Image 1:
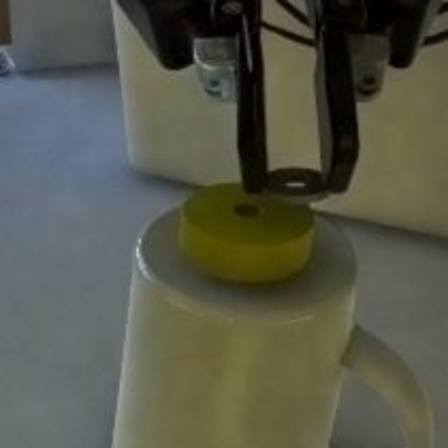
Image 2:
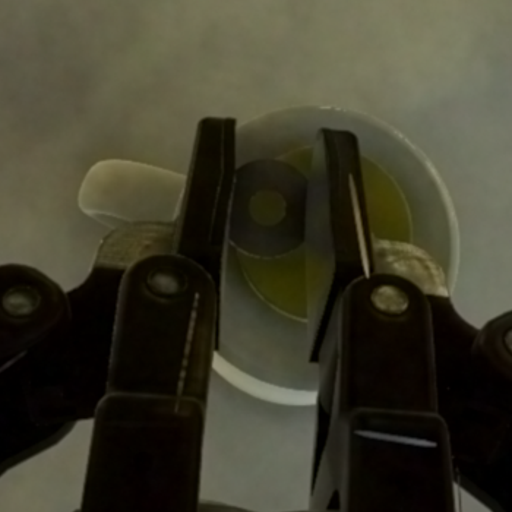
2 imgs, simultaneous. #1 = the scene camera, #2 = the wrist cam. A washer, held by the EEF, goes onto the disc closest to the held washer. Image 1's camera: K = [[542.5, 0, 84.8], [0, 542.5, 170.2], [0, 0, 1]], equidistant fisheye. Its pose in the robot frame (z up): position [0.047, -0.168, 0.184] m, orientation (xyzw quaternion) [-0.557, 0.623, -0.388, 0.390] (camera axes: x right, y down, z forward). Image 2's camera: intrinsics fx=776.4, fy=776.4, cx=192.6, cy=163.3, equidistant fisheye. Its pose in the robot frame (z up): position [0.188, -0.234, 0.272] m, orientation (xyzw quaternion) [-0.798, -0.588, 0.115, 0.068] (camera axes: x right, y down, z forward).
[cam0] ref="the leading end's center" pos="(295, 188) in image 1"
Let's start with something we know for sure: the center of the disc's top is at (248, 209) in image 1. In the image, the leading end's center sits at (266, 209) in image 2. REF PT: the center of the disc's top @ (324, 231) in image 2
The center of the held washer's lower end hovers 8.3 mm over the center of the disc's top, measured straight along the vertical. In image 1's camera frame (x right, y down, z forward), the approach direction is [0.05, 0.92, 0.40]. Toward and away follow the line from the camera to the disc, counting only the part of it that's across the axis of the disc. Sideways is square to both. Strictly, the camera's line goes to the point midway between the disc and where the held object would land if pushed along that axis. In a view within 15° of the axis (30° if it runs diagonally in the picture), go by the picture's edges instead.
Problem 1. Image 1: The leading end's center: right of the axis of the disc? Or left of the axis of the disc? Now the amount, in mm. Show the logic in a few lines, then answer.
Leading end at (295, 188), disc at (248, 209)
Gap along the axis ≈ 8.3 mm
Pushed straight on, it lands at (292, 217)
Its miss has a component of 44.2 px right
Scale that way ≈ 3.73 px/mm
Offset = 44.2 / 3.73 = 11.8 mm
Answer: 11.8 mm right
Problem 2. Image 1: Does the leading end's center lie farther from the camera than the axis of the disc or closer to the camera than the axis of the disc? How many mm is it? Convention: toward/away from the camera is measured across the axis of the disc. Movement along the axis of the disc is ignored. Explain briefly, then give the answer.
Leading end at (295, 188), disc at (248, 209)
Gap along the axis ≈ 8.3 mm
Pushed straight on, it lands at (292, 217)
Its miss has a component of 2.7 px closer to the camera
Scale that way ≈ 1.75 px/mm
Offset = 2.7 / 1.75 = 1.5 mm
Answer: 1.5 mm closer
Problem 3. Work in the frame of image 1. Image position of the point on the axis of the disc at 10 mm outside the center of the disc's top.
(251, 175)
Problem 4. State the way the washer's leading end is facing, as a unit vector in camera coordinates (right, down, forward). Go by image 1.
[0.12, 0.93, 0.35]
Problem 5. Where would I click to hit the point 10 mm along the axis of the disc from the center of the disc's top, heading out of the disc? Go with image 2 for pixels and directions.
(327, 222)
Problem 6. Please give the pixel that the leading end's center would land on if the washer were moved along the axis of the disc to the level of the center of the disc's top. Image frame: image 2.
(267, 216)
